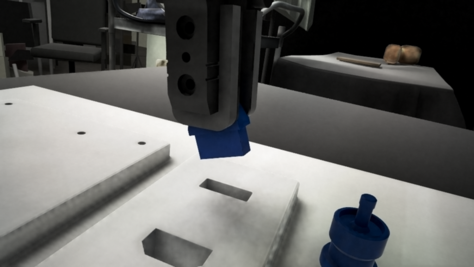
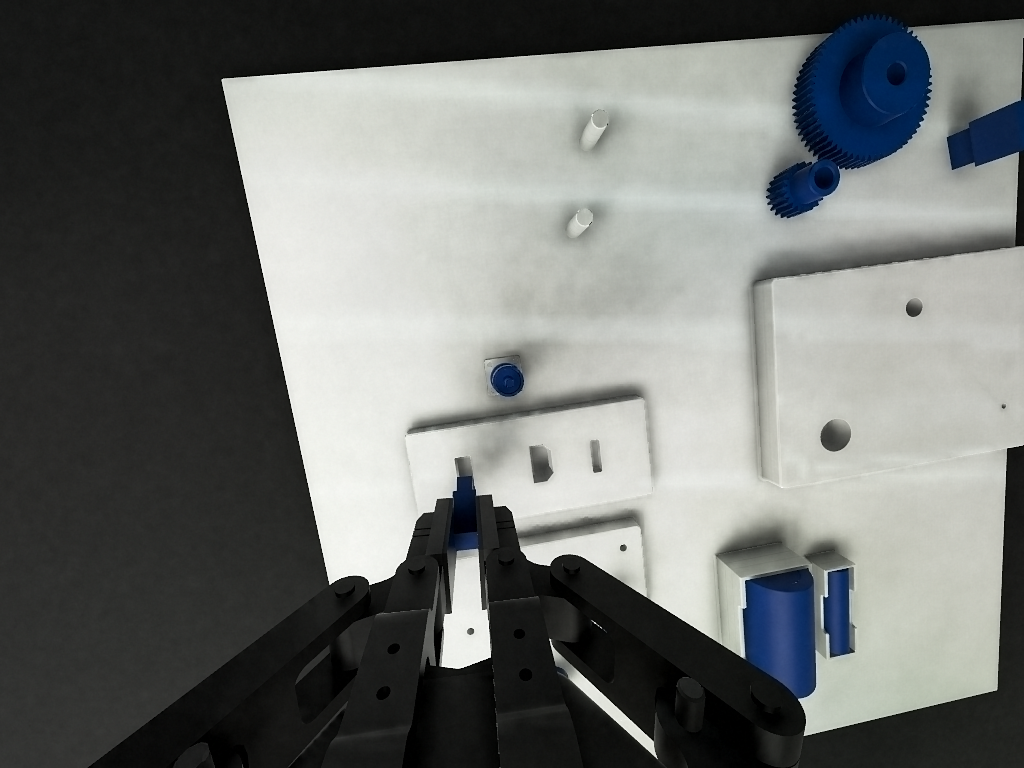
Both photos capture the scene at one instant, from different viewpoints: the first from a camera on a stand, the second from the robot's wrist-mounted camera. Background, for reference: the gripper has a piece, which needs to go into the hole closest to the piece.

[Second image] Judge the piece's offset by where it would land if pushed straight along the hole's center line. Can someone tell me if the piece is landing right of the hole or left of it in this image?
It's landing right of it.
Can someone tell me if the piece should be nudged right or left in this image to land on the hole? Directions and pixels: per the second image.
It should be nudged left.
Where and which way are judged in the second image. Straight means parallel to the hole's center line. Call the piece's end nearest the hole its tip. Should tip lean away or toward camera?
away
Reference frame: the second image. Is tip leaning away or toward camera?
toward
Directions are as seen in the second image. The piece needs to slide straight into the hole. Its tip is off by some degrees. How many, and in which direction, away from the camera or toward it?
21 degrees, toward the camera.
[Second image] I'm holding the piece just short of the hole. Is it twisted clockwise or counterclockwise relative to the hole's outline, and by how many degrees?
Clockwise, 5 degrees.
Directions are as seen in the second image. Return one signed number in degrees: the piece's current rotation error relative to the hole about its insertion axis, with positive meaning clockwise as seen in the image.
5
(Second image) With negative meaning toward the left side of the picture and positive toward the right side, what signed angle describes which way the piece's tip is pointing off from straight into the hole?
-3°
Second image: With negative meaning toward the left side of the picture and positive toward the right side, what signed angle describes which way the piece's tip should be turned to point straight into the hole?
+3°
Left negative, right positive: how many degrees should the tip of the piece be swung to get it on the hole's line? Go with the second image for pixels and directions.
3°
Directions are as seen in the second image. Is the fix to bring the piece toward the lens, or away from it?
Toward the lens, 2 mm.
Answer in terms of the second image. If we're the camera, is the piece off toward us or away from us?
away from us
